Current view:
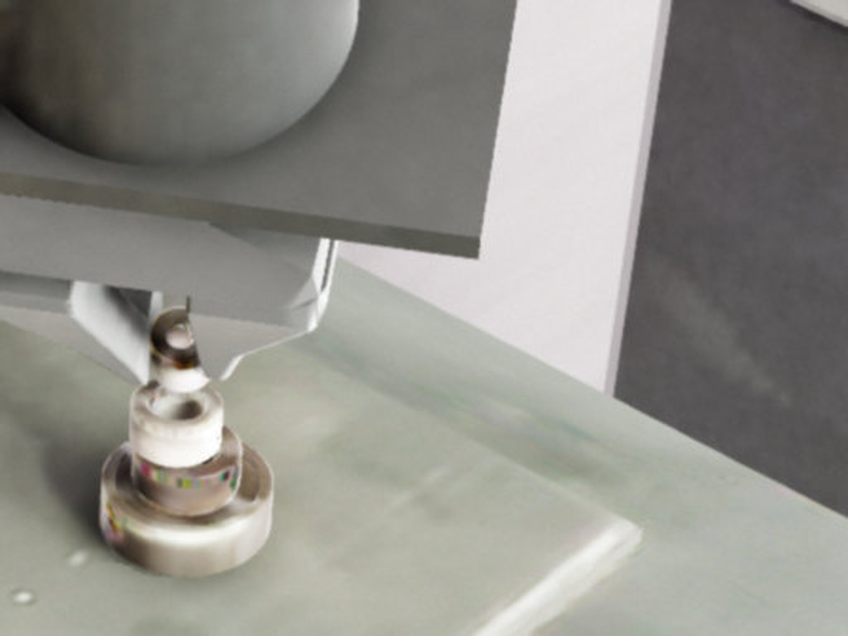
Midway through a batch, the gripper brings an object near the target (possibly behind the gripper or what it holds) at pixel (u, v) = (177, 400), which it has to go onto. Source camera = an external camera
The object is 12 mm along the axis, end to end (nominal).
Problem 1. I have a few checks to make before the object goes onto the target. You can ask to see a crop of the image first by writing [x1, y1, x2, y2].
[70, 240, 260, 430]
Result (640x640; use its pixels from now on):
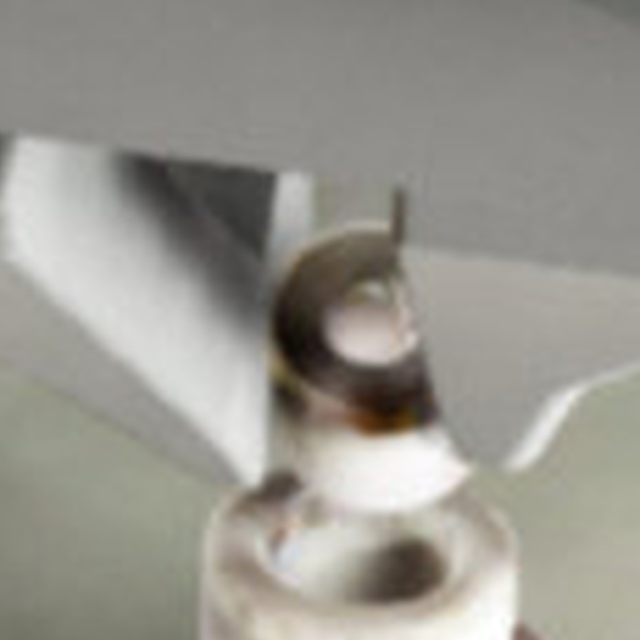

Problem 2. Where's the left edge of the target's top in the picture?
(204, 529)

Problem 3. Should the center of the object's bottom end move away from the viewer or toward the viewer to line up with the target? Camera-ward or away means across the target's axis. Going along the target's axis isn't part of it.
Toward

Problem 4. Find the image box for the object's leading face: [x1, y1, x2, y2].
[273, 324, 493, 519]

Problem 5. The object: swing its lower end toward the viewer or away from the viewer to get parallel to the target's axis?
Toward

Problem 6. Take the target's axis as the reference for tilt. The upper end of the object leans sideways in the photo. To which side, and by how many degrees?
Left, 3.2°

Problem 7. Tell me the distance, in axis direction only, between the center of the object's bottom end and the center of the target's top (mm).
4.0

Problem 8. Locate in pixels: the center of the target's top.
(362, 537)

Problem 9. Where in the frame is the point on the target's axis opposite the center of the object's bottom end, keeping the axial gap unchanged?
(365, 473)

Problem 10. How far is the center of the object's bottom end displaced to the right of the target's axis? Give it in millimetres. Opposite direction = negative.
0.8

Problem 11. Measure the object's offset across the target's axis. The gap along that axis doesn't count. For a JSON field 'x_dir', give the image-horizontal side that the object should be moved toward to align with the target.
left

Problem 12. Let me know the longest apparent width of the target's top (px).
311

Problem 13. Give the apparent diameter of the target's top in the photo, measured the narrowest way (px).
183

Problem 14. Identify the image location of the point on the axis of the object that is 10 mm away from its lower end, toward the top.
(377, 326)

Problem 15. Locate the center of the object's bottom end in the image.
(383, 421)

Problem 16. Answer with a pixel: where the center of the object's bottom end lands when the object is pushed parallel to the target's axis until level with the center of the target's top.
(379, 485)
